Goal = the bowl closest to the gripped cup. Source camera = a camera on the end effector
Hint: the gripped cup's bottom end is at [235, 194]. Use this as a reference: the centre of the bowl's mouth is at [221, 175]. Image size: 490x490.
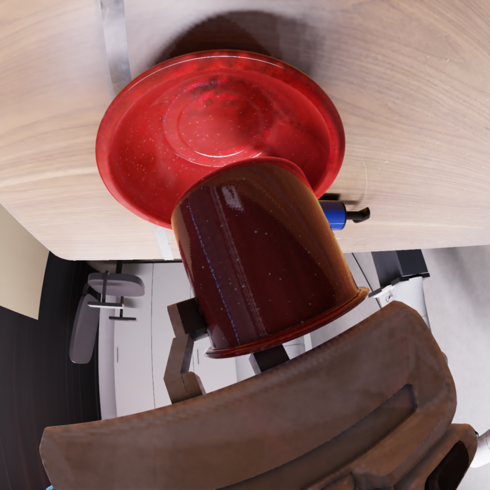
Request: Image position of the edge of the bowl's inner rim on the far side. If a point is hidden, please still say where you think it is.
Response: [227, 230]
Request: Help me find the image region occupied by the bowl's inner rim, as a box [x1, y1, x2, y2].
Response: [107, 68, 333, 231]
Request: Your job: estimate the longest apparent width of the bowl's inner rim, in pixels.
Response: 226 px
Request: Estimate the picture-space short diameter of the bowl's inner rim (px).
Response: 161 px
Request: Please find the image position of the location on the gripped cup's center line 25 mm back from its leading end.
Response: [251, 232]
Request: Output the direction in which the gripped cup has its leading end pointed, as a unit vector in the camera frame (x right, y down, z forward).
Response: [-0.35, -0.91, 0.23]
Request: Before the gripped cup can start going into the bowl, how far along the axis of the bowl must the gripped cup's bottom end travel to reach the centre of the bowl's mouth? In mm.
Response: 18 mm
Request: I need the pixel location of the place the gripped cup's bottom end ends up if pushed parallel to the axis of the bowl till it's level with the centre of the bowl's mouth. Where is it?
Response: [233, 172]
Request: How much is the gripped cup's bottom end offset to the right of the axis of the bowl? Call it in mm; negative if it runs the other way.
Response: 8
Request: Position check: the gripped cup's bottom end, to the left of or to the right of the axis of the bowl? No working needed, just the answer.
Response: right
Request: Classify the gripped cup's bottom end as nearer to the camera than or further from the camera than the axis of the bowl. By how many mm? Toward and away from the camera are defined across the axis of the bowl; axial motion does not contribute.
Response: nearer, 2 mm
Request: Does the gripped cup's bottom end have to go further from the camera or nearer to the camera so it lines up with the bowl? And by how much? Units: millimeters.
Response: further, 2 mm
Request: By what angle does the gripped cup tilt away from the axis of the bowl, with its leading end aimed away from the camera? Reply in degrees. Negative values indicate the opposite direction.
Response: -11
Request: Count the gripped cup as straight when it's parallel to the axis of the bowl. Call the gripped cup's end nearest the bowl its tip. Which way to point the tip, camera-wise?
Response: Away from the camera.
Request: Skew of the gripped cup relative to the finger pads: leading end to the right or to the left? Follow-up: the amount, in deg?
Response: 0 degrees
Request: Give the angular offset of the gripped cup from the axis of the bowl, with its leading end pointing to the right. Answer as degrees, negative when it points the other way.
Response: -16
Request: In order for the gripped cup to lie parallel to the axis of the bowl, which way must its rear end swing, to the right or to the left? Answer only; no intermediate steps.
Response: left
